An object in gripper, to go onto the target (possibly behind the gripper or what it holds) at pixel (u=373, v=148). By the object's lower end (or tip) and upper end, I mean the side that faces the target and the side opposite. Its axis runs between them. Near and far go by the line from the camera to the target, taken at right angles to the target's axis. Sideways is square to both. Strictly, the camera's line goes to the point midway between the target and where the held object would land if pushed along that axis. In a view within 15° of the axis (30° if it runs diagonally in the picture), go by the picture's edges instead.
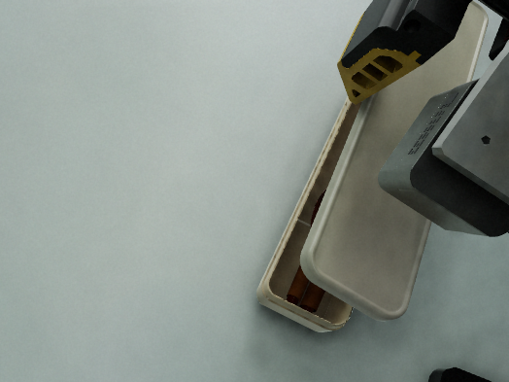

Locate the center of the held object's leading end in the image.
(403, 124)
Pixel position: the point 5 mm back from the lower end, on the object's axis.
(411, 118)
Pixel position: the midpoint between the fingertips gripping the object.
(399, 125)
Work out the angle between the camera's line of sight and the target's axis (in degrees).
41 deg
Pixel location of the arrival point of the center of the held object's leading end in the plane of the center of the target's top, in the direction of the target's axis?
(374, 152)
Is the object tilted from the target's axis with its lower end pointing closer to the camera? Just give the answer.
Yes
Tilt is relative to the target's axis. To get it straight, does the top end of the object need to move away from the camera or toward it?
Toward
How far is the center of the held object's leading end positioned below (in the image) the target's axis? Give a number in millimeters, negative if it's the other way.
1.7
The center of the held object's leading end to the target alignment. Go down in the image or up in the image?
Up
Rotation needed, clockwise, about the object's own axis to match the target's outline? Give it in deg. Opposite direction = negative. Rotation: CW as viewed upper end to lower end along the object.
-1
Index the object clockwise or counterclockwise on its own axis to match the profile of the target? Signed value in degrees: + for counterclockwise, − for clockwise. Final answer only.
1
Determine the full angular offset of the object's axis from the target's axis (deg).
12 deg
